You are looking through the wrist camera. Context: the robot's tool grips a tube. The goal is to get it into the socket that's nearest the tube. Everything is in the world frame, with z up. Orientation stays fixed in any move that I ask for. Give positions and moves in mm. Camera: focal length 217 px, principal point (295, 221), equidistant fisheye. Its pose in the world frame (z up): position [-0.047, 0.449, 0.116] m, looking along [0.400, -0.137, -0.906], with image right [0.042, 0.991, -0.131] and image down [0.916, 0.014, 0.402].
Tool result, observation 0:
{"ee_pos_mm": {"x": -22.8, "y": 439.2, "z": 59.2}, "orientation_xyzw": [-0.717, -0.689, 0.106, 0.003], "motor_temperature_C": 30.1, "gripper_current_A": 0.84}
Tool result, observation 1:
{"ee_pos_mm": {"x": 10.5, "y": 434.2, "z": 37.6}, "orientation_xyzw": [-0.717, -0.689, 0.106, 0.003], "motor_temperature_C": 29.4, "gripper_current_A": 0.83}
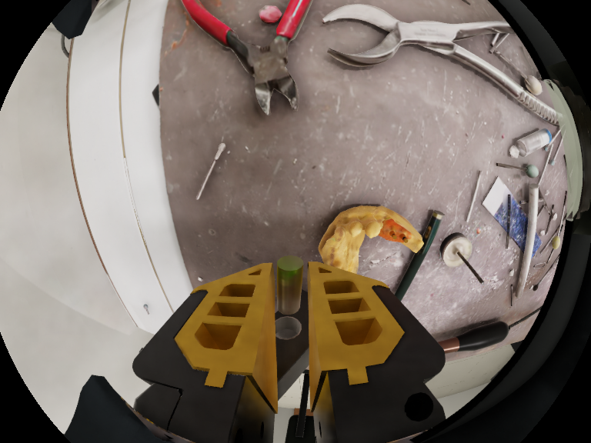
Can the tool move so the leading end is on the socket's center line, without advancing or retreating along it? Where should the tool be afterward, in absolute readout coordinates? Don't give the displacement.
{"x": 10.4, "y": 432.9, "z": 33.2}
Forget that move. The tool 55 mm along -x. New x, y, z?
{"x": -44.5, "y": 434.2, "z": 37.6}
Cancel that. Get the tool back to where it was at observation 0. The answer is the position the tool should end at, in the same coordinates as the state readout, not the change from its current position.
{"x": -22.8, "y": 439.2, "z": 59.2}
